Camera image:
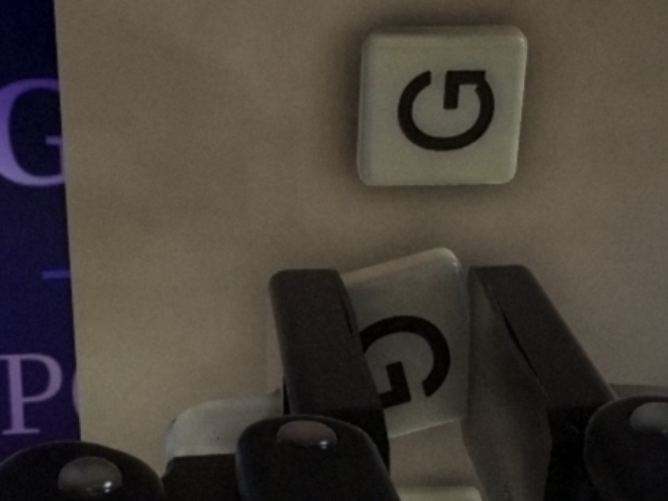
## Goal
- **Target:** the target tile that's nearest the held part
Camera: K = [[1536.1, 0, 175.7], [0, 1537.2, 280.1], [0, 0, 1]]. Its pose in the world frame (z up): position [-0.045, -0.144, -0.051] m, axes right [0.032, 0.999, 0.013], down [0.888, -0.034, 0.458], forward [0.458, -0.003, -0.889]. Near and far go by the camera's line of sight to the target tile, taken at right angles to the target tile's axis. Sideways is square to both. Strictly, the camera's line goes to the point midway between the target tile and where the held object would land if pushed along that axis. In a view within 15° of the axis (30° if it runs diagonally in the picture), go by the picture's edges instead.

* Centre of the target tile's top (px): (443, 113)
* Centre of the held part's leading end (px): (388, 342)
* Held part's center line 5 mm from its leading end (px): (395, 357)
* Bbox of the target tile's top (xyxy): [358, 34, 531, 189]
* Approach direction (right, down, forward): [-0.01, -0.46, 0.89]
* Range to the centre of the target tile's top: 18.8 cm
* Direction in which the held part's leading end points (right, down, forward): [-0.03, -0.30, 0.95]
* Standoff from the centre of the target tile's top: 18.9 mm

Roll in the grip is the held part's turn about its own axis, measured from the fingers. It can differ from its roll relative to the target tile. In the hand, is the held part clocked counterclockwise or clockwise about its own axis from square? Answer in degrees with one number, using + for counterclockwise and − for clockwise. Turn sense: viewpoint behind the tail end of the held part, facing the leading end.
14

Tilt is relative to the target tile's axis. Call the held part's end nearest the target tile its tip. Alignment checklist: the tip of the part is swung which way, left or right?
left

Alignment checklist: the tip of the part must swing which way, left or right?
right

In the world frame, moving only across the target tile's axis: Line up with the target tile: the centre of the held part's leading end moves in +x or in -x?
-x

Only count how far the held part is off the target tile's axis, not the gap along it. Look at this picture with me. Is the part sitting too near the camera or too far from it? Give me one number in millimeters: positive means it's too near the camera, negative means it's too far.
-16.4 mm

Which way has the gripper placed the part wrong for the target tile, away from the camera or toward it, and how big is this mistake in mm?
Away from the camera, 16.4 mm.

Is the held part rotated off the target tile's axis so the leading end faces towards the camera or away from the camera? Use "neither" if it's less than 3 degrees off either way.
Away

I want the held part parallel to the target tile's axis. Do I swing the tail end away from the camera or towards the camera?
Away

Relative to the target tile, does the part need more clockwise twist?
Yes.

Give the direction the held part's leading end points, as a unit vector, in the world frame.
[0.17, -0.02, -0.98]

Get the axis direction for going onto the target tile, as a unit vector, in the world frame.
[0.00, 0.00, -1.00]

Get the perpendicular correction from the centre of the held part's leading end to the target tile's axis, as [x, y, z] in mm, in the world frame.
[-20.5, 8.5, 0.0]
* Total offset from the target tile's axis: 22.2 mm
